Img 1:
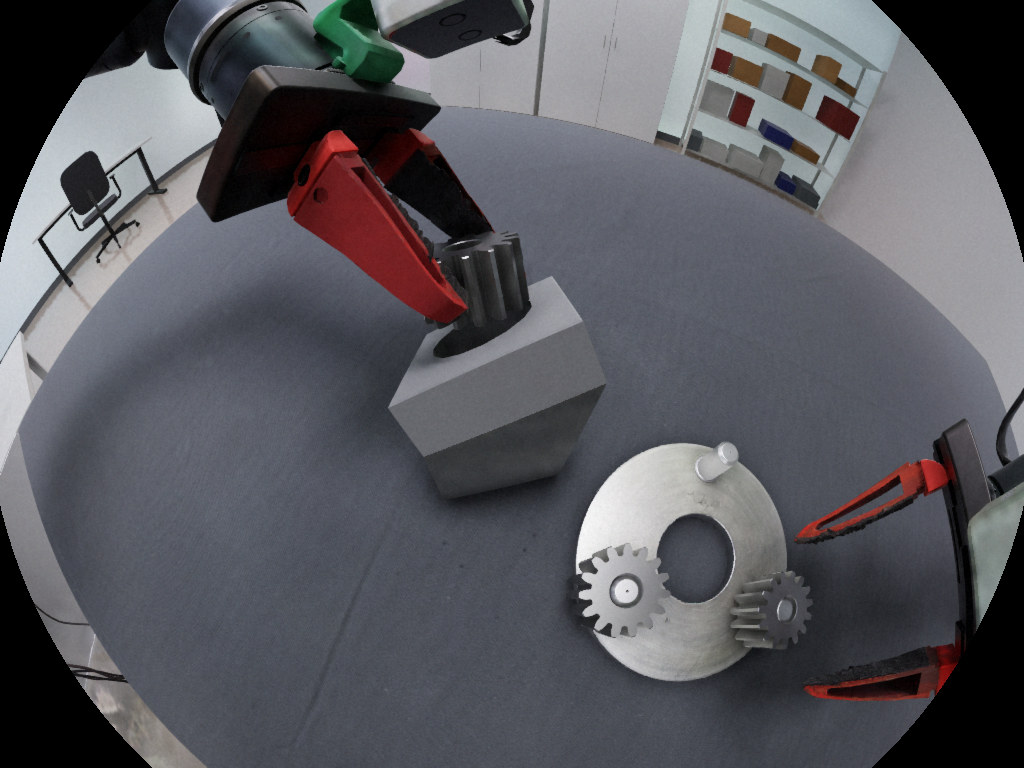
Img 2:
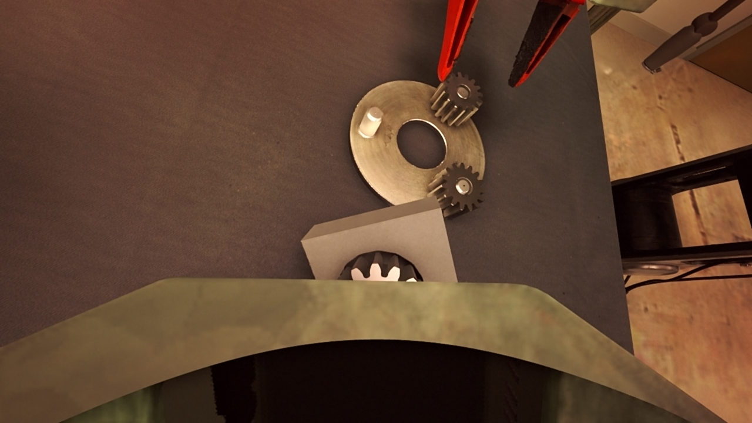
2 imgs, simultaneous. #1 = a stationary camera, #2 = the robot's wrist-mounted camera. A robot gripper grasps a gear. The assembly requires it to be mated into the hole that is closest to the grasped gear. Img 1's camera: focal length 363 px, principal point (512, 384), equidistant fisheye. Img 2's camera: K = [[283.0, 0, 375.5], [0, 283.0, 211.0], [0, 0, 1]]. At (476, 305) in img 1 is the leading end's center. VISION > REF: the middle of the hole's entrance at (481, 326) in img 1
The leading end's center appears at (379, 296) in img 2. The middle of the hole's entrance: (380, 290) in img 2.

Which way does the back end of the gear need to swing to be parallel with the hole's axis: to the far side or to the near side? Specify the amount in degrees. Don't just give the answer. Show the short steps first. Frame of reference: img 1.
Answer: If it were straight, the gear would be seen about 78° from end-on
It's seen about 69° from end-on
Its back end leans 78 - 69 = 9° to the near side, so its leading end points to the far side
Final answer: Far side, 9 deg
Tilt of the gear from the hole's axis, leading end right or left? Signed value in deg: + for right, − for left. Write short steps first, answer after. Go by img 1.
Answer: Leading end at (476, 305)
20 mm back along its center line: (465, 257)
If it were straight, that would be at (453, 261)
The difference has a component of 12.4 px right
At about 2.64 px/mm, that's 12.4 / 2.64 = 4.7 mm
Its back end leans asin(4.7 / 20) = 14° that way, so its leading end points left
Final answer: -14
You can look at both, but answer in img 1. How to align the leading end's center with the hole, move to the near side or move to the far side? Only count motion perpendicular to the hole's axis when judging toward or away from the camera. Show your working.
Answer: Img 1: leading end at (476, 305), hole at (481, 326)
Img 2: leading end at (379, 296), hole at (380, 290)
Let g be the gap along the axis, d the offset away from img 1's camera, and s the offset to the right in img 1
s ≈ 2.3 mm
In img 1 it looks 8.2 mm out along the axis: 0.97 g + 0.26 d = 8.2
In img 2 it looks 0.0 mm across the axis (right is positive): -0.84 d - 0.55 s = 0.0
Solving: g = 8.9 mm, d = -1.5 mm
Final answer: Far side
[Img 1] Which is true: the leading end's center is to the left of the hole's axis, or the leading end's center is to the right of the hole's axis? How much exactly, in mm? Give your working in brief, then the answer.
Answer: Leading end at (476, 305), hole at (481, 326)
Gap along the axis ≈ 9.0 mm
Pushed straight in, it lands at (486, 324)
Its miss has a component of 5.7 px right
Scale that way ≈ 2.47 px/mm
Offset = 5.7 / 2.47 = 2.3 mm
Final answer: Right, 2.3 mm
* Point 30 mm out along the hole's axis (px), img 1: (446, 261)
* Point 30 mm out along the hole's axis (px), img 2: (375, 331)
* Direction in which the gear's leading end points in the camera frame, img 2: [0.05, -0.02, 1.00]
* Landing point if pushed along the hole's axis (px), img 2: (381, 285)
